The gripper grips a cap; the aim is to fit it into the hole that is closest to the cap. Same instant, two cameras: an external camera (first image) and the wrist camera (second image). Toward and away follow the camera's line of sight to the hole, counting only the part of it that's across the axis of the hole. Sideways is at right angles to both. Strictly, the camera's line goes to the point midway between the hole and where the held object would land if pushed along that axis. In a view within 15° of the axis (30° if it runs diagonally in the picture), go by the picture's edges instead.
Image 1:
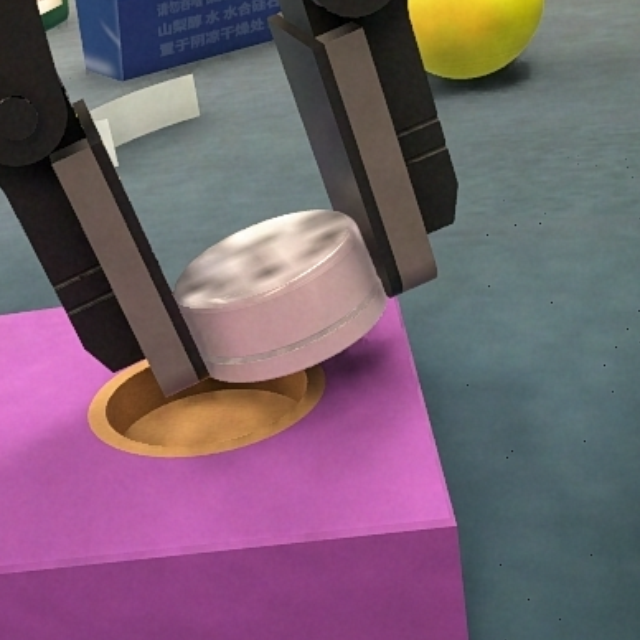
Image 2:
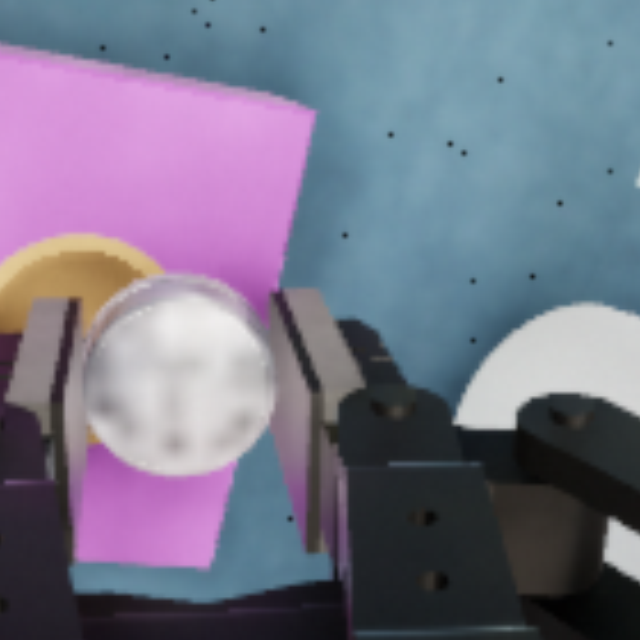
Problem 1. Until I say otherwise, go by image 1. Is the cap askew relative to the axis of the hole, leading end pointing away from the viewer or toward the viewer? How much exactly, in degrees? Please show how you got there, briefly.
Leading end at (292, 328)
10 mm back along its center line: (266, 266)
If it were straight, that would be at (282, 262)
The difference has a component of 0.3 px away from the viewer
At about 2.66 px/mm, that's 0.3 / 2.66 = 0.1 mm
Its back end leans asin(0.1 / 10) = 1° that way, so its leading end points toward the viewer
Answer: toward, 1°
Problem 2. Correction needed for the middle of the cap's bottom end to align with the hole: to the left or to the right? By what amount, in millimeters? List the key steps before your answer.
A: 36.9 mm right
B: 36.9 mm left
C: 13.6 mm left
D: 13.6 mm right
Leading end at (292, 328), hole at (205, 393)
Gap along the axis ≈ 7.7 mm
Pushed straight in, it lands at (299, 376)
Its miss has a component of 95.4 px to the right
Scale that way ≈ 6.99 px/mm
Offset = 95.4 / 6.99 = 13.6 mm
Answer: C
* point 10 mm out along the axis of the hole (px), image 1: (193, 330)
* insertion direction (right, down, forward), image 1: [0.18, 0.91, 0.37]
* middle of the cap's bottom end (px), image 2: (177, 362)
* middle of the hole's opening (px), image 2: (76, 344)
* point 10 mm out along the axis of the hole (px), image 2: (88, 367)
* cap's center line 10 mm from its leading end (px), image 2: (179, 386)
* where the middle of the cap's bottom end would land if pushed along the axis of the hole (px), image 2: (164, 345)
